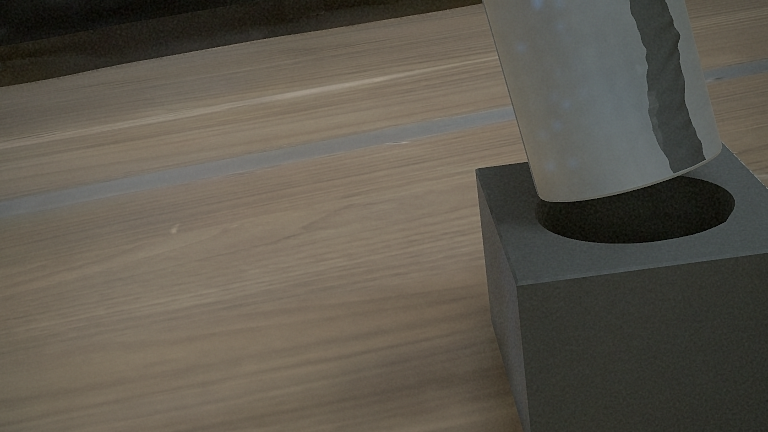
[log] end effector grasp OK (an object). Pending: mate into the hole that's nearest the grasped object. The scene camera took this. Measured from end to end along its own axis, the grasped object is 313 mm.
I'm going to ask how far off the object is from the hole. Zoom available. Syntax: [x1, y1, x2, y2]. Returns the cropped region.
[418, 0, 768, 350]
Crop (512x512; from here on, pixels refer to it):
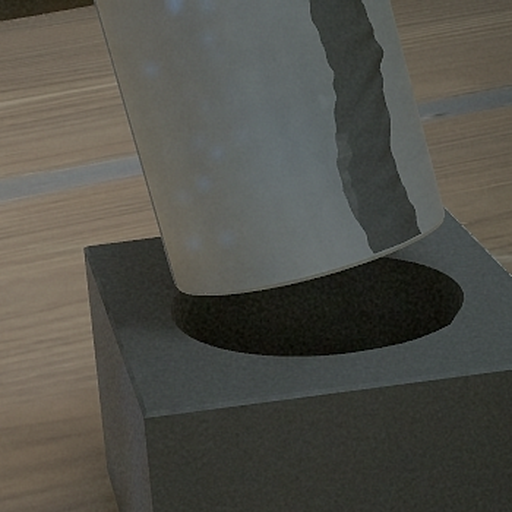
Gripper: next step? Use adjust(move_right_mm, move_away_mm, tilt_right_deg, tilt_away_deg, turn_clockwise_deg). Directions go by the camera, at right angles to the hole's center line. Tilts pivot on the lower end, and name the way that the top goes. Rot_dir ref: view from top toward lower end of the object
adjust(0.7, -3.1, 11, -8, 0)
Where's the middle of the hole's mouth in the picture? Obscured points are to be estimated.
(315, 302)
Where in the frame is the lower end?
(307, 254)
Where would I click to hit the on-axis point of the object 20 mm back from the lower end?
(276, 138)
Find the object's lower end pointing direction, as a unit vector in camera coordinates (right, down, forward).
[0.29, 0.94, 0.17]
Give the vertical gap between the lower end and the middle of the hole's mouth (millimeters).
7.3
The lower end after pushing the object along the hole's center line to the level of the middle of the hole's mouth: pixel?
(310, 296)
